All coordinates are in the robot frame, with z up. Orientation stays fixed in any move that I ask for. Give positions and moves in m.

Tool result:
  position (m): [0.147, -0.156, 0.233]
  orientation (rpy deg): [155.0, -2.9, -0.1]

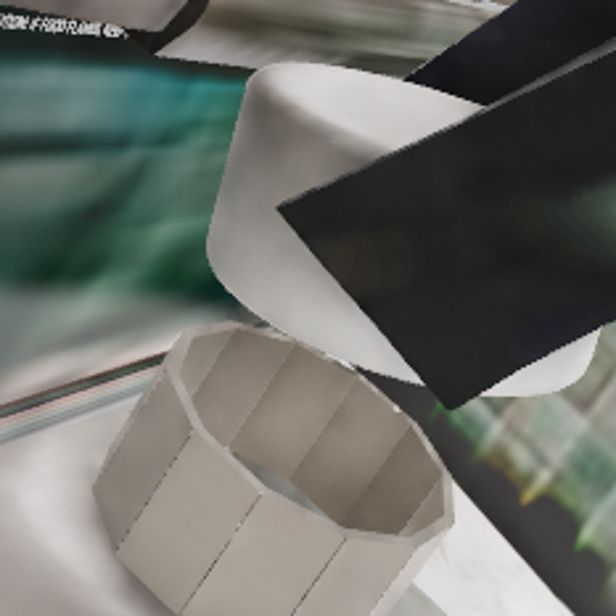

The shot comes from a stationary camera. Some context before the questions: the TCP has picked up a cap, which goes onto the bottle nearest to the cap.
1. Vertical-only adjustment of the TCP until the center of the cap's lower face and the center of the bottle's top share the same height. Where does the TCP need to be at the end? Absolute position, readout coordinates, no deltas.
[0.147, -0.156, 0.216]

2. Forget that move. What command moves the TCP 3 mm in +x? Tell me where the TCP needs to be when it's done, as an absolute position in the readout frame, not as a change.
[0.150, -0.156, 0.233]
